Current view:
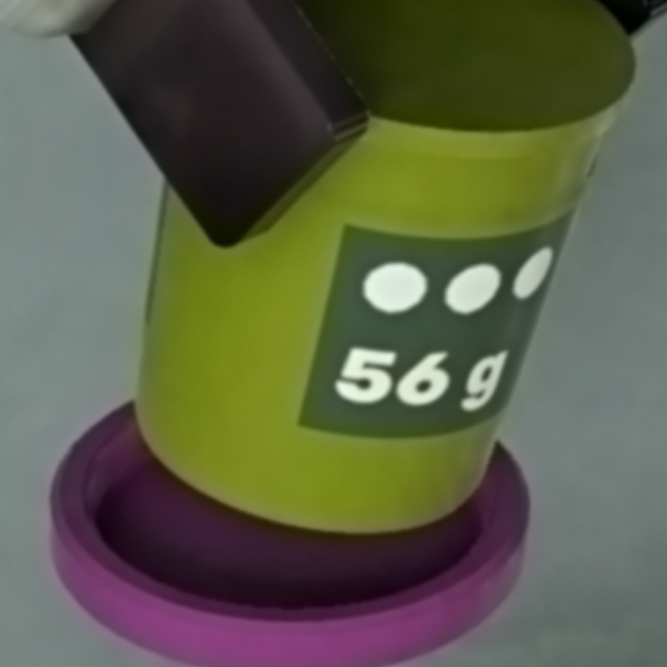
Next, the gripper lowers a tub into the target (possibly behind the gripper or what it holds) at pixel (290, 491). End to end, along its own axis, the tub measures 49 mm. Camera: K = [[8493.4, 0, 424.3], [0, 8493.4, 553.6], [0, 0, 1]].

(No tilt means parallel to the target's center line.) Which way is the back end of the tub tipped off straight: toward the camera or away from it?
The back end is tipped away from the camera.

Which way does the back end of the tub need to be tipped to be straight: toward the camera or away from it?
The back end needs to be tipped toward the camera.

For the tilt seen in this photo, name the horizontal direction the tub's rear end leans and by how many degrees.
Right, 10°

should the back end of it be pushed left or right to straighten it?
left

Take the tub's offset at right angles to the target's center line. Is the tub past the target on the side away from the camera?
No

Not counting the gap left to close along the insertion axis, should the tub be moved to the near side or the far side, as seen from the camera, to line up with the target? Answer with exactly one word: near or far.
far

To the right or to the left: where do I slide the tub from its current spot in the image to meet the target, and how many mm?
To the left, 2 mm

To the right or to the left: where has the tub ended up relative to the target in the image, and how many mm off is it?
To the right, 2 mm

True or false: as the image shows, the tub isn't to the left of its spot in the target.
True
